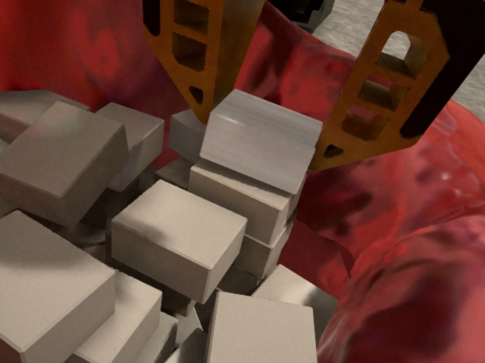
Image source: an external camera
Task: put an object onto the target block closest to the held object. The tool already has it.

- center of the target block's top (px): (251, 169)
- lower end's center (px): (256, 159)
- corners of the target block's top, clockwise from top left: (188, 167), (225, 137), (308, 172), (282, 210)
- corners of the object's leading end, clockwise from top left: (223, 128), (307, 161), (295, 196), (198, 157)
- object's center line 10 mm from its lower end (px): (264, 135)
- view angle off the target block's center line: 56°
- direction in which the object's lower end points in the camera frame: [-0.27, 0.80, 0.54]
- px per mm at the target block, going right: 2.8
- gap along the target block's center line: 2.5 mm
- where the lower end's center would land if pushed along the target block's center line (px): (254, 164)
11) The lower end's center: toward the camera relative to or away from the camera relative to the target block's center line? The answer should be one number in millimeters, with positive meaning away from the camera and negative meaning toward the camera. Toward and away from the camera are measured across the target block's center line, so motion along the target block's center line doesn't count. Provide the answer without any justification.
3.8
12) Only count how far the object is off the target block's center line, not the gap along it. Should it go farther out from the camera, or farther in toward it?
Farther in toward the camera, 3.8 mm.
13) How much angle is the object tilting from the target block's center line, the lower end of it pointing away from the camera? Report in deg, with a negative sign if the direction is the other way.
-3
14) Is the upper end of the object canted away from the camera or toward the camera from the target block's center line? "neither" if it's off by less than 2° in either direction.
away
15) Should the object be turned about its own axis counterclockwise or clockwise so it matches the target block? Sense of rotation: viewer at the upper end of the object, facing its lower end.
clockwise
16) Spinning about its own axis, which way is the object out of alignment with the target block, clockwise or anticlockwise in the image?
It's out anticlockwise.
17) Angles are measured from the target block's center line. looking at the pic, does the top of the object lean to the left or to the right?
right
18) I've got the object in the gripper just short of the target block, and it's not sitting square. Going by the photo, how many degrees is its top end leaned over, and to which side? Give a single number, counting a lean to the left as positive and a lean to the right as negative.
-5°
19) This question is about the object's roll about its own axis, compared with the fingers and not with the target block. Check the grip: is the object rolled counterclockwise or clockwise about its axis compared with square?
counterclockwise
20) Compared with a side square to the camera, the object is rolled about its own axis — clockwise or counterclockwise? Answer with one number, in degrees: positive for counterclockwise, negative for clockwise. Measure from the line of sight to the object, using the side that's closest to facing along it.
-5
